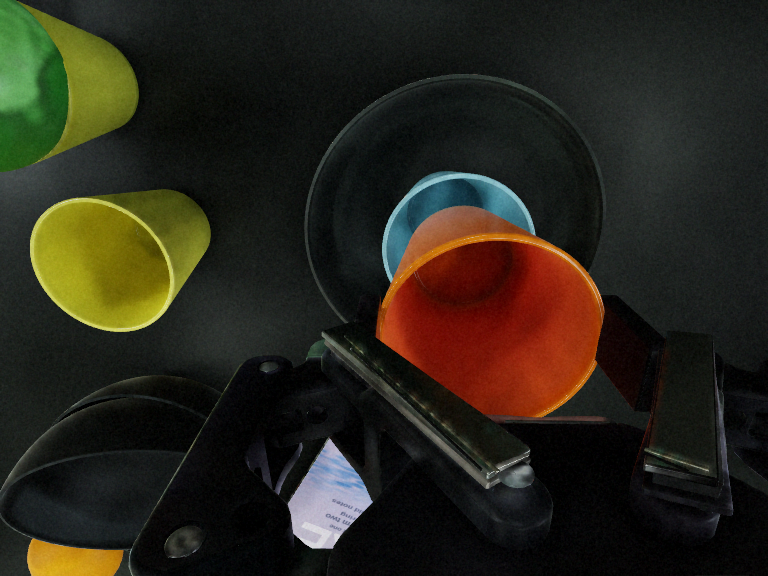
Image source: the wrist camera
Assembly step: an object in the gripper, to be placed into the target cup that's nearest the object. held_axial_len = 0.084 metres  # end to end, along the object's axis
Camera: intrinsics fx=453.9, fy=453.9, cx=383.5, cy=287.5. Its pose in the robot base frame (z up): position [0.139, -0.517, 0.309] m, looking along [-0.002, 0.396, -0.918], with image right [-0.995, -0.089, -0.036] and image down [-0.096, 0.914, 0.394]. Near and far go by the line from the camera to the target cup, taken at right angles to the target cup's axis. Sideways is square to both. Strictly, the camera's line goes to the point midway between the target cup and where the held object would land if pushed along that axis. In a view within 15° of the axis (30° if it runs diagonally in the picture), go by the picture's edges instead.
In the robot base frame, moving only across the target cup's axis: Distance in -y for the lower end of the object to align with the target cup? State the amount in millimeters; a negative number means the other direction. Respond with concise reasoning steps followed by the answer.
Move right ≈ 0.2 mm, along [-0.89, -0.45, 0.00]
Move away from the camera ≈ -2.9 mm, along [-0.45, 0.89, 0.00]
y: 0.2 × -0.45 + -2.9 × 0.89 = -2.7 mm
Final answer: 2.7
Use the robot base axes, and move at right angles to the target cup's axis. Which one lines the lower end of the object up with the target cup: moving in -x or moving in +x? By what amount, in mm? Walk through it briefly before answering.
Move right ≈ 0.2 mm, along [-0.89, -0.45, 0.00]
Move away from the camera ≈ -2.9 mm, along [-0.45, 0.89, 0.00]
x: 0.2 × -0.89 + -2.9 × -0.45 = 1.1 mm
Final answer: +x, 1.1 mm
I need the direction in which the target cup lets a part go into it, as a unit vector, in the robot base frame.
[0.00, 0.00, -1.00]
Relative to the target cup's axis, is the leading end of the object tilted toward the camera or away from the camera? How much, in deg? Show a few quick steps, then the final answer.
If it were straight, the object would be seen about 21° from end-on
It's seen about 22° from end-on
Its tail end leans 22 - 21 = 1° away from the camera, so its leading end points toward the camera
Final answer: Toward, 1 degree
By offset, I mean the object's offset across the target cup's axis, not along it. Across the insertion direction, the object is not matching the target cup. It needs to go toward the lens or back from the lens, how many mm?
Toward the lens, 2.9 mm.
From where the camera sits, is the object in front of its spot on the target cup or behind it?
behind
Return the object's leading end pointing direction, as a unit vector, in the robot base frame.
[0.00, -0.02, -1.00]
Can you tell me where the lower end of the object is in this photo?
(460, 257)
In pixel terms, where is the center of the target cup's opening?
(458, 251)
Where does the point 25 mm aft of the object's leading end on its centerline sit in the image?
(466, 276)
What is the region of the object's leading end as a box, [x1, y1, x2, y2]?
[406, 204, 514, 305]
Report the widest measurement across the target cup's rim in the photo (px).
146 px
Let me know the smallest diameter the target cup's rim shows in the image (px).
135 px
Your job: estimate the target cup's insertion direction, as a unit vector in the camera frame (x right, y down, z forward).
[0.04, -0.39, 0.92]
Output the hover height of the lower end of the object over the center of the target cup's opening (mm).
1.4 mm
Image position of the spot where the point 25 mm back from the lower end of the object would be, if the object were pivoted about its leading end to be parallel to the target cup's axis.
(466, 275)
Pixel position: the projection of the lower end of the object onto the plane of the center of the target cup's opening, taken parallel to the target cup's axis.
(459, 256)
